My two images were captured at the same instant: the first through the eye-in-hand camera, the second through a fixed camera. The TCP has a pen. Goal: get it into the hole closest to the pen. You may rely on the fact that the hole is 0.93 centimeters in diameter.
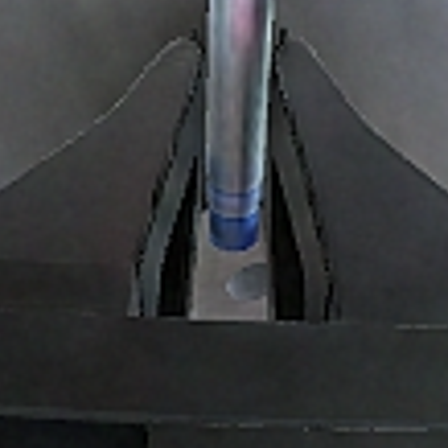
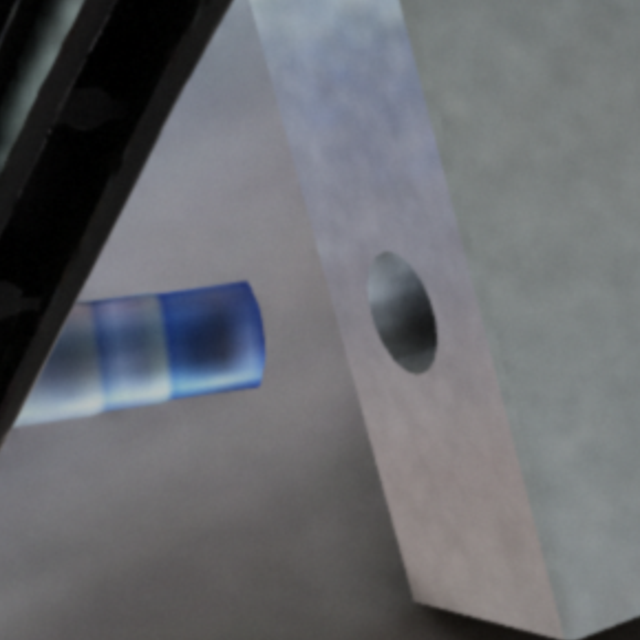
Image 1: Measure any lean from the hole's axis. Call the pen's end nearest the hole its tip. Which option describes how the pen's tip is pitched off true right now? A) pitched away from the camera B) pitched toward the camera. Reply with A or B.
A
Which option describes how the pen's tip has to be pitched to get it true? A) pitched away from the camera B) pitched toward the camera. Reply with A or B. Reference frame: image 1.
B
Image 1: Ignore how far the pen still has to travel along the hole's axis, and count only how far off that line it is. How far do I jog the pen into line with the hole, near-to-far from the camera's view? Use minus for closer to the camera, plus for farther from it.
+2.5 mm
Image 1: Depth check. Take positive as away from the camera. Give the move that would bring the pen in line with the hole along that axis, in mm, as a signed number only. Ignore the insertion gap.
+2.5
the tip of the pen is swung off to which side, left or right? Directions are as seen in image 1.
left
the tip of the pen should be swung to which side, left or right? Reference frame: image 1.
right
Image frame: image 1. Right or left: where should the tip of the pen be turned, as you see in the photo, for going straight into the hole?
right
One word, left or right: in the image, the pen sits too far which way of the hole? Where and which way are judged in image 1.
left
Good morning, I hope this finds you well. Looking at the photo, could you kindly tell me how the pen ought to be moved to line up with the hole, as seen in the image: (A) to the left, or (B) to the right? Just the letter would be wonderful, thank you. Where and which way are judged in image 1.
B
